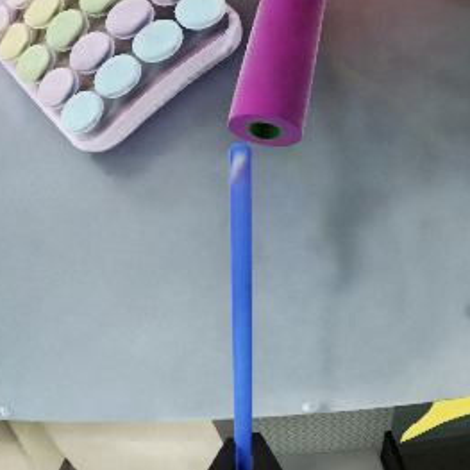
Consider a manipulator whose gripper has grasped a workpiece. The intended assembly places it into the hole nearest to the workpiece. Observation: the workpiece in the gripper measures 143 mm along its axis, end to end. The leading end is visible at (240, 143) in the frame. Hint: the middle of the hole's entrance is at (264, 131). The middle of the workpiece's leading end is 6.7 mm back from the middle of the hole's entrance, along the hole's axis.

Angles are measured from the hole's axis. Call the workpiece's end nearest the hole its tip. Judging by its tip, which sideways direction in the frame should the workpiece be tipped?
Right
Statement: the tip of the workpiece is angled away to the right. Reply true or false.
false
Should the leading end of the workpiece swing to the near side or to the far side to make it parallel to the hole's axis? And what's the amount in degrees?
8° to the far side
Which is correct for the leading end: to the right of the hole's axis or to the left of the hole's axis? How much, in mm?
5.7 mm left
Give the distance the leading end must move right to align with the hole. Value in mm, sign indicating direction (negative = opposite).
+5.7
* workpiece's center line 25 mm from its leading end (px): (241, 234)
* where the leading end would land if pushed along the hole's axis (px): (245, 122)
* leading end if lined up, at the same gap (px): (260, 152)
